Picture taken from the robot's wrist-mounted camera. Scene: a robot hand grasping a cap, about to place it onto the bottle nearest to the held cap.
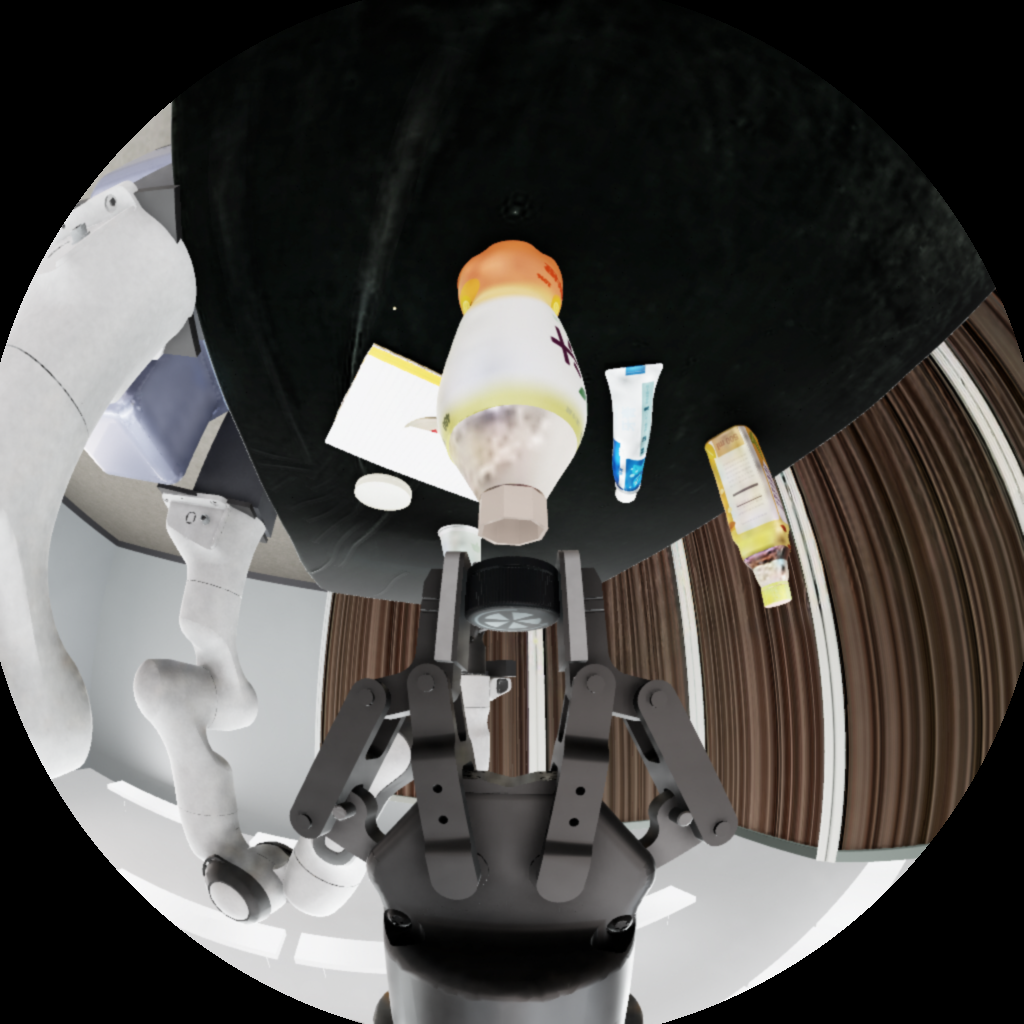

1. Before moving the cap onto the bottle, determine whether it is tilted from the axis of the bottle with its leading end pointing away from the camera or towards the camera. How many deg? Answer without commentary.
away, 6 degrees

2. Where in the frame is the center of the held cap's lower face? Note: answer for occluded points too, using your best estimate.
[512, 576]

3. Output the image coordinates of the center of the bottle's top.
[512, 532]

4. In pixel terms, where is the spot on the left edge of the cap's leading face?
[466, 575]

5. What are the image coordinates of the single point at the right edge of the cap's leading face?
[558, 575]

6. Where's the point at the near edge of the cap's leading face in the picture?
[512, 555]

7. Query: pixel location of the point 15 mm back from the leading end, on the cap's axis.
[512, 617]

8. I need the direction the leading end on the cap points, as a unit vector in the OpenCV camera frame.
[0.00, -0.83, 0.55]

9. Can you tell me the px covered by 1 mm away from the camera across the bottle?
1.1

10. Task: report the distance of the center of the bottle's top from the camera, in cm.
13.3 cm

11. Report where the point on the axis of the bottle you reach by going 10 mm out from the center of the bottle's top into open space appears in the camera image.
[512, 558]

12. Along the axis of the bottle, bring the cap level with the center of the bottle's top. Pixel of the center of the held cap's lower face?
[512, 532]

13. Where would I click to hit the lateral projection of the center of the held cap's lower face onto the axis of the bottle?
[512, 576]
